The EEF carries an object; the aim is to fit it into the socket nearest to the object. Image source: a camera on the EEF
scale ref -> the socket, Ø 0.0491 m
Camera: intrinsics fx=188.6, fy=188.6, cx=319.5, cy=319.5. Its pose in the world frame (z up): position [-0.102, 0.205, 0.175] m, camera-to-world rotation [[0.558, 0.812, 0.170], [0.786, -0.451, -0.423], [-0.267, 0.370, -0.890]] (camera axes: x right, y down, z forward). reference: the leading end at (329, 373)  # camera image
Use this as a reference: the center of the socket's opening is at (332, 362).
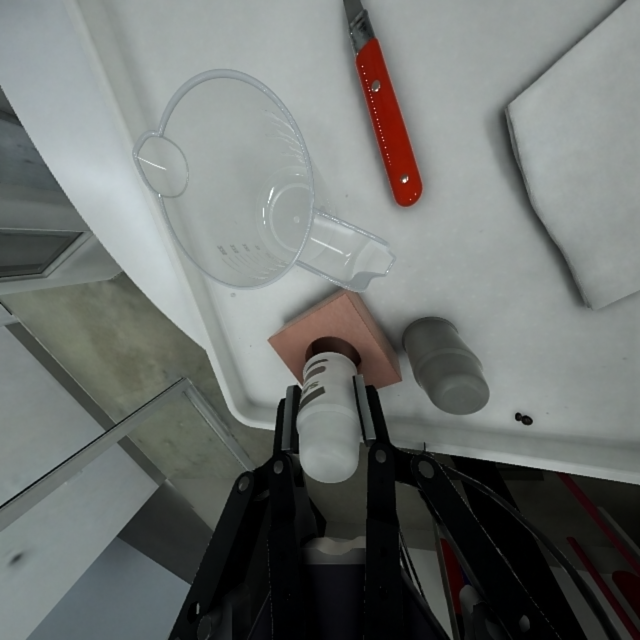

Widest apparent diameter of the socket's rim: 58 px
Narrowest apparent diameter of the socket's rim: 47 px
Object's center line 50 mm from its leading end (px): (329, 428)
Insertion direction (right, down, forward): [0.27, -0.37, 0.89]
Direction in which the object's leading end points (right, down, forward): [0.06, -0.39, 0.92]
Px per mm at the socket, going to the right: 1.2
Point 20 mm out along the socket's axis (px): (326, 377)
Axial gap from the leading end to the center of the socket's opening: 7 mm
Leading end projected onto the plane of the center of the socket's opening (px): (331, 368)
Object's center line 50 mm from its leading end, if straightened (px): (311, 425)
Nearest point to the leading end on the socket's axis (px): (330, 366)

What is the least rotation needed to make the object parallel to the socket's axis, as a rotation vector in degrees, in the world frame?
[10, -7, 0]

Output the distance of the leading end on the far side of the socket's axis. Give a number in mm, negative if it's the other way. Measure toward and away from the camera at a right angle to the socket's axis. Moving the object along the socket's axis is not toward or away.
7

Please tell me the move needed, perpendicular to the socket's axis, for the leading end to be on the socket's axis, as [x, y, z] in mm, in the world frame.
[-5.4, 4.5, 0.0]

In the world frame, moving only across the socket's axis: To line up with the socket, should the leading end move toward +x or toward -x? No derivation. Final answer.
-x
